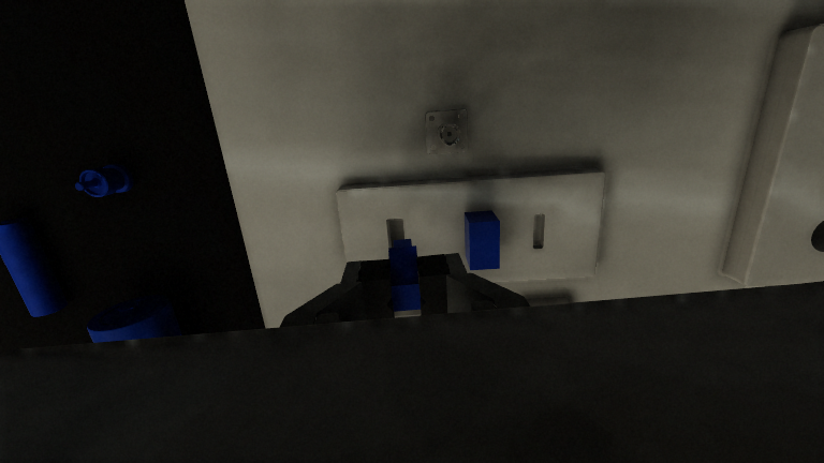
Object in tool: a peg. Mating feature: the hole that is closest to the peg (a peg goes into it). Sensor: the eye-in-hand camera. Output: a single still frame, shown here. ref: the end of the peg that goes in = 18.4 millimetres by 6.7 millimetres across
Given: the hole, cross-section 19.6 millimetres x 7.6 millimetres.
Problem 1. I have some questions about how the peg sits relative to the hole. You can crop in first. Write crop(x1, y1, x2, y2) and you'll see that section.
crop(340, 190, 480, 330)
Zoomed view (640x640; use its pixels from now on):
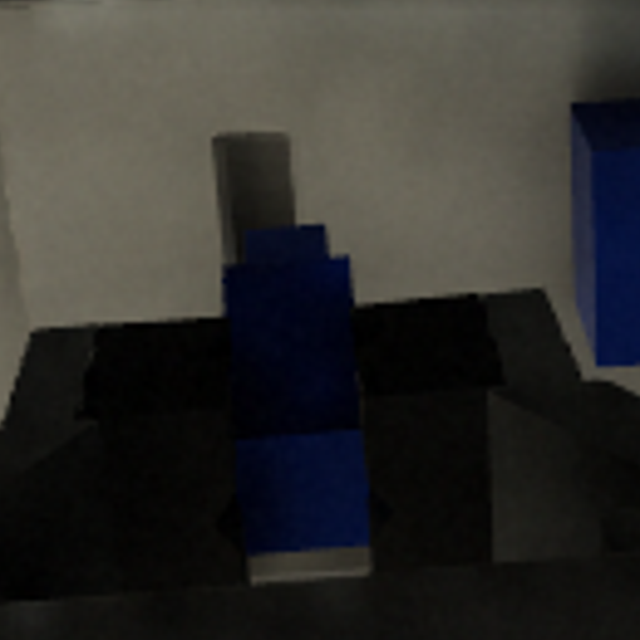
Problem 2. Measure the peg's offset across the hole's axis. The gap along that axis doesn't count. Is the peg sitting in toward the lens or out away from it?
in
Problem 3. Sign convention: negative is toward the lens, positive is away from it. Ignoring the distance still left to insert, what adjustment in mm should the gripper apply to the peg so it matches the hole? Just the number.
1.0
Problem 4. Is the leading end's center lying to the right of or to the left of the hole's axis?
Right
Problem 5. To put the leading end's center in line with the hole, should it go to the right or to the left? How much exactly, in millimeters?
4.5 mm left
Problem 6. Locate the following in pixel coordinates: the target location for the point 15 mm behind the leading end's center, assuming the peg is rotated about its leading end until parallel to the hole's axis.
(287, 405)
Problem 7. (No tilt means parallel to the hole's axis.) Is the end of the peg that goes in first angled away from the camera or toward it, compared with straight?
toward
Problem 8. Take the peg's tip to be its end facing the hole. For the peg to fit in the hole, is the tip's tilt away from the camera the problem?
No
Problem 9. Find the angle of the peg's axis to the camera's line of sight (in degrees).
28
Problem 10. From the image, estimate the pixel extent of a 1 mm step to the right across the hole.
10.0
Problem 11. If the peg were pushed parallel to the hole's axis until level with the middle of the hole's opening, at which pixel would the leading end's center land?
(304, 222)
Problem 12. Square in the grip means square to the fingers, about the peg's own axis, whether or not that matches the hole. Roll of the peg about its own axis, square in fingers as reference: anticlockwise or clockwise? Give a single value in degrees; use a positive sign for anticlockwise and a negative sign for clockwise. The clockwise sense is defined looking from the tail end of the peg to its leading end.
0
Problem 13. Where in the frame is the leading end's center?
(294, 325)
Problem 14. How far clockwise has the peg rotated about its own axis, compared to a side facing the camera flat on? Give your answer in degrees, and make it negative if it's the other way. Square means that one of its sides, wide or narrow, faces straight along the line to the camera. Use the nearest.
-2
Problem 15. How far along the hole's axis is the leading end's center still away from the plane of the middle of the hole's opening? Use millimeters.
25.3 mm
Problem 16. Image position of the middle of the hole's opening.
(258, 225)
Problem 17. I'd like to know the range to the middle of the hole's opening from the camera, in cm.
15.8 cm
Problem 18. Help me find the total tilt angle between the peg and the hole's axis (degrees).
5
